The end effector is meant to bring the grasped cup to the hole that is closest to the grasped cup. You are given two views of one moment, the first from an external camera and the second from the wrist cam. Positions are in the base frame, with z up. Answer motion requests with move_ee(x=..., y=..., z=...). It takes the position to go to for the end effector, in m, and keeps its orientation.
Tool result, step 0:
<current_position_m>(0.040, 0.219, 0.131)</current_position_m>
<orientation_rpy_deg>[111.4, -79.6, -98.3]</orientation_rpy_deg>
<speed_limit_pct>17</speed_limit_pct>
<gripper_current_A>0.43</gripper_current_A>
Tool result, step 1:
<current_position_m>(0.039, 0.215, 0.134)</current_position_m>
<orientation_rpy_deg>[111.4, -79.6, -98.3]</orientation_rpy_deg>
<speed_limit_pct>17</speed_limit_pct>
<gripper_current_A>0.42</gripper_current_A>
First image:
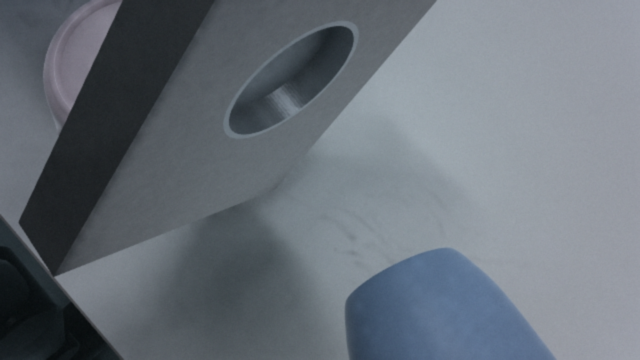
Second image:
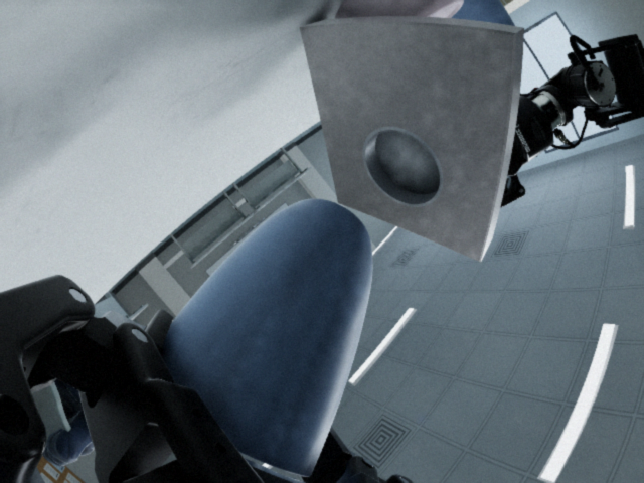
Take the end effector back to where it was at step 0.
move_ee(x=0.040, y=0.219, z=0.131)
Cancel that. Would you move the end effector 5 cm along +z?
move_ee(x=0.039, y=0.215, z=0.184)
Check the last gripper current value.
0.42 A
